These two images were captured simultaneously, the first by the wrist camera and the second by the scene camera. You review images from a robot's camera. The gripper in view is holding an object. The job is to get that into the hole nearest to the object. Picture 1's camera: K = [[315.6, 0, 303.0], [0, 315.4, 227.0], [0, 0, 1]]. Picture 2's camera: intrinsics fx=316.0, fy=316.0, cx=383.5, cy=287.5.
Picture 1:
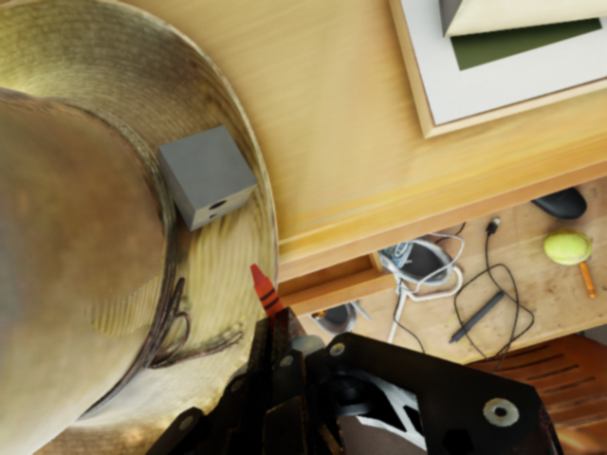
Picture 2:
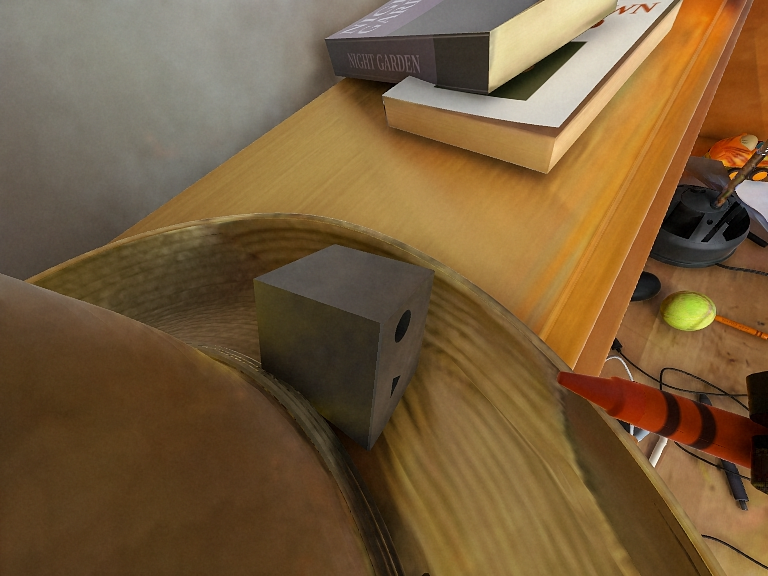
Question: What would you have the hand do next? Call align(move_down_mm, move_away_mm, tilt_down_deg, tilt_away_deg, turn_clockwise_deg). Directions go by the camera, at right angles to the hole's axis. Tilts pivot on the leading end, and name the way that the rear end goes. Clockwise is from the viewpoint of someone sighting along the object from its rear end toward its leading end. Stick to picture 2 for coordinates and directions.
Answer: align(0.4, 0.6, -1, 5, 0)

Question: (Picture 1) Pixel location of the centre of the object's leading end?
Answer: (252, 264)

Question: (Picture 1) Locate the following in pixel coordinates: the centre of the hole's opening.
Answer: (217, 204)

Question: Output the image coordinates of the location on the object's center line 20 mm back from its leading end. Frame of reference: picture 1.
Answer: (270, 300)

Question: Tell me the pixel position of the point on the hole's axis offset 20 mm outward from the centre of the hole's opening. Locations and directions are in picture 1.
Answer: (237, 238)

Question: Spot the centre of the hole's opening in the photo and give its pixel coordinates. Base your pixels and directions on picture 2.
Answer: (403, 326)

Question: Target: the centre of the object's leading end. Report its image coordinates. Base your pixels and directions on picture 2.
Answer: (557, 376)

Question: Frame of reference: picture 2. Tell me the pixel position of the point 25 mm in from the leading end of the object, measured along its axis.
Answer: (718, 432)

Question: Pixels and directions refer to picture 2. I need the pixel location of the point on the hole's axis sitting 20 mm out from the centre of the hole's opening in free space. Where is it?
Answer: (484, 353)

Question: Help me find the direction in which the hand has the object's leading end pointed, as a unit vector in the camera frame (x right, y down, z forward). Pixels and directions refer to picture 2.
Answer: [-0.86, -0.26, 0.45]

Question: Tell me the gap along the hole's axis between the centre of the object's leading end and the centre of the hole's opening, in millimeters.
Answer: 34.8 mm

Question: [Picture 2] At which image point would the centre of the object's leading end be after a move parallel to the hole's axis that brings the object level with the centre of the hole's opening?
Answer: (403, 324)

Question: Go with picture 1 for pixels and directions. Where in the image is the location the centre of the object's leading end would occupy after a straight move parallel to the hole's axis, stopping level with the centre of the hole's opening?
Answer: (217, 204)

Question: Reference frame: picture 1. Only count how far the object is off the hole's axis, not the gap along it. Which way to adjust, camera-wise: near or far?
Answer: Far.

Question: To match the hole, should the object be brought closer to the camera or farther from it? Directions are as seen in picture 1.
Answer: Farther
